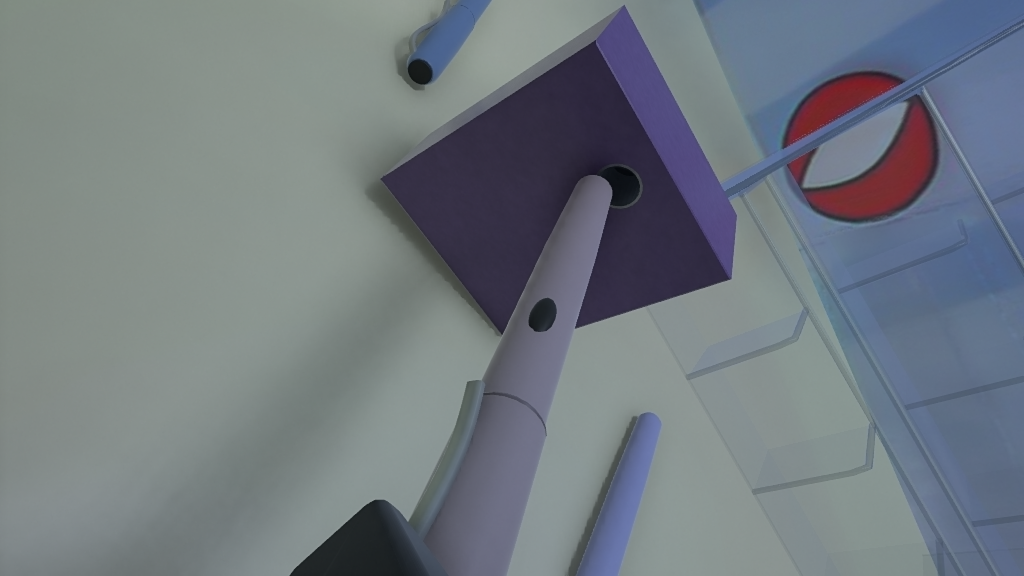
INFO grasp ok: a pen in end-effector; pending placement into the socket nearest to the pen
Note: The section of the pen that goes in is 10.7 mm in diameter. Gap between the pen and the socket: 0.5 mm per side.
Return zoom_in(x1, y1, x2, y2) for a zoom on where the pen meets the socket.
zoom_in(500, 120, 650, 270)
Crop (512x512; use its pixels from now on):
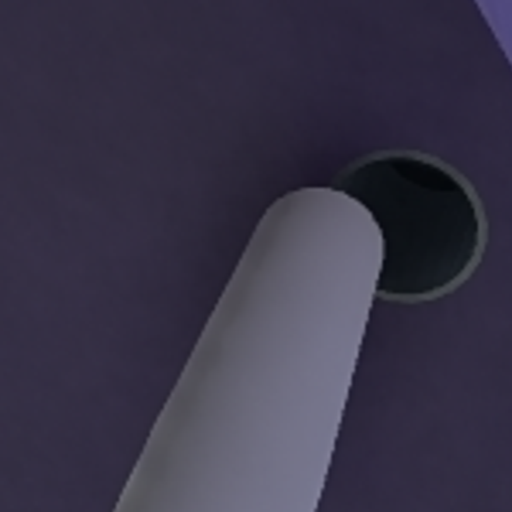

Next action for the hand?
Swing the pen's rear end 2 deg to the left and 4 deg away from the viewer, pivoting on its leading end. Move the pen 5.3 mm to the right and 1.8 mm toward the viewer. Then guide it straight in.

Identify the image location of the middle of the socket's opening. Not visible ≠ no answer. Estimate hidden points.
(401, 227)

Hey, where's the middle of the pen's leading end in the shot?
(323, 236)

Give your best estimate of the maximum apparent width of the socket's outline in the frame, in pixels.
152 px

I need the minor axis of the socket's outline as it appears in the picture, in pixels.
135 px

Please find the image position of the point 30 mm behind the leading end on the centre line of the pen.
(249, 428)

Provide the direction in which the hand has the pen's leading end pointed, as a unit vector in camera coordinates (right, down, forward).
[0.27, -0.56, 0.79]

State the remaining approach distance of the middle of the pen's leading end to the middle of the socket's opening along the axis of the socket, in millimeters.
2.9 mm

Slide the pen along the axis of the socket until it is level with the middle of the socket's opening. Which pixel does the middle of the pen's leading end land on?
(331, 219)

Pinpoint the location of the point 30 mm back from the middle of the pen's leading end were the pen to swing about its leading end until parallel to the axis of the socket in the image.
(223, 442)
